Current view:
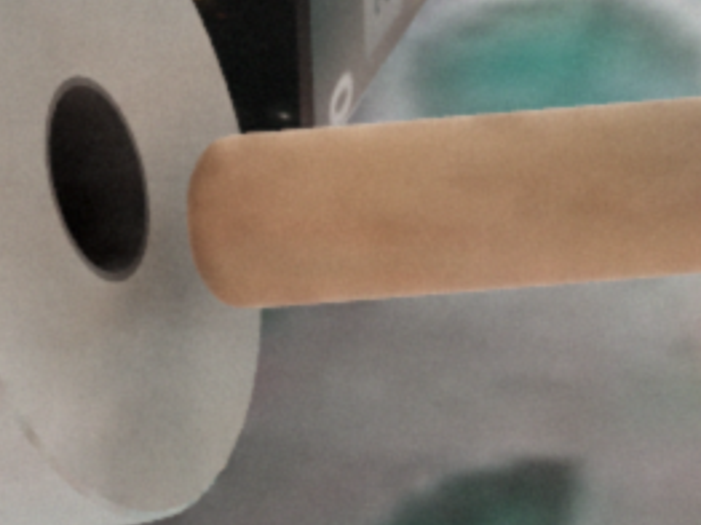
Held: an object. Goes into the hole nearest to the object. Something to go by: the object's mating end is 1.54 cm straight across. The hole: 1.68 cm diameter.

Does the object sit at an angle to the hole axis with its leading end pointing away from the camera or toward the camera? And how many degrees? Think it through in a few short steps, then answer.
If it were straight, the object would be seen about 63° from end-on
It's seen about 76° from end-on
Its rear end leans 76 - 63 = 13° away from the camera, so its leading end points toward the camera
So: 13° toward

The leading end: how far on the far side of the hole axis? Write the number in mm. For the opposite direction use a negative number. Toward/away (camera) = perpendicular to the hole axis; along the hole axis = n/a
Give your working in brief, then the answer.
Leading end at (190, 225), hole at (97, 179)
Gap along the axis ≈ 3.4 mm
Pushed straight in, it lands at (157, 233)
Its miss has a component of 45.8 px away from the camera
Scale that way ≈ 5.17 px/mm
Offset = 45.8 / 5.17 = 8.9 mm
So: +8.9

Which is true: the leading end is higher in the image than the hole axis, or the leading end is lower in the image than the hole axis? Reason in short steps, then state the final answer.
Leading end at (190, 225), hole at (97, 179)
Gap along the axis ≈ 3.4 mm
Pushed straight in, it lands at (157, 233)
Its miss has a component of 66.3 px down in the image
Scale that way ≈ 11.35 px/mm
Offset = 66.3 / 11.35 = 5.8 mm
So: lower

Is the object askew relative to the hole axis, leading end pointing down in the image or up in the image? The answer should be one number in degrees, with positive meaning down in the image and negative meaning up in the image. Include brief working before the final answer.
Leading end at (190, 225)
30 mm back along its center line: (521, 199)
If it were straight, that would be at (491, 157)
The difference has a component of 47.9 px down in the image
At about 11.45 px/mm, that's 47.9 / 11.45 = 4.2 mm
Its rear end leans asin(4.2 / 30) = 8° that way, so its leading end points up in the image
So: -8

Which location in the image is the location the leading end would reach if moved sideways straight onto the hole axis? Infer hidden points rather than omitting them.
(131, 171)
